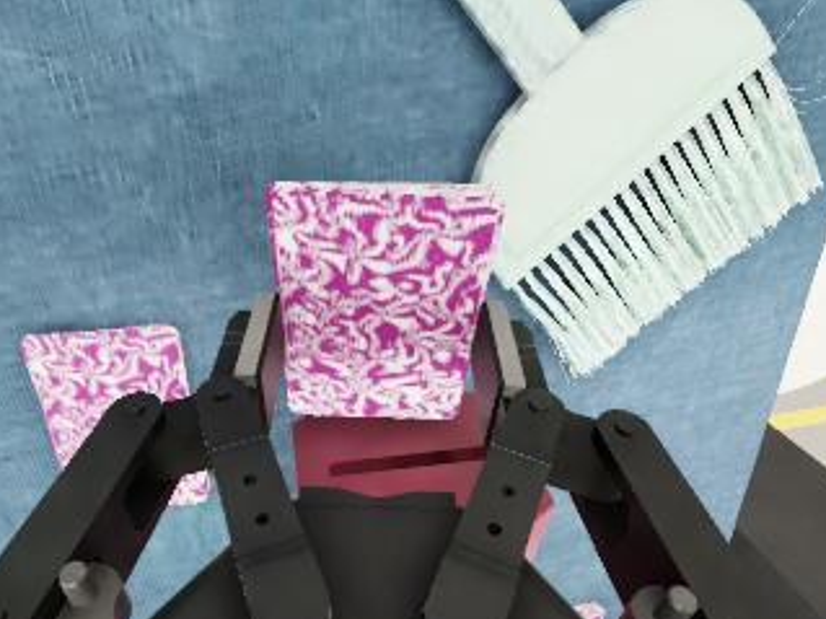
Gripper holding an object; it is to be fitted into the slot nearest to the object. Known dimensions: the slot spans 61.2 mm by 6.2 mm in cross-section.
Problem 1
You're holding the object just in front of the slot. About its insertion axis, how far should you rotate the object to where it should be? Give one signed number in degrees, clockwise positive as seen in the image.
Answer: -10°
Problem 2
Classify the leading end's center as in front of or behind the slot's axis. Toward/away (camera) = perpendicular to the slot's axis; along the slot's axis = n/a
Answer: Behind
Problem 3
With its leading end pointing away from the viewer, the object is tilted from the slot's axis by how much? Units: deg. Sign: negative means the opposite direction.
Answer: 5
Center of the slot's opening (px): (415, 460)
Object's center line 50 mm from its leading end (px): (379, 305)
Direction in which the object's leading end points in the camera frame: [-0.02, 0.68, 0.74]
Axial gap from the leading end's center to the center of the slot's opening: 10 mm
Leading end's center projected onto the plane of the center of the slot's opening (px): (372, 431)
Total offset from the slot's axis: 20 mm
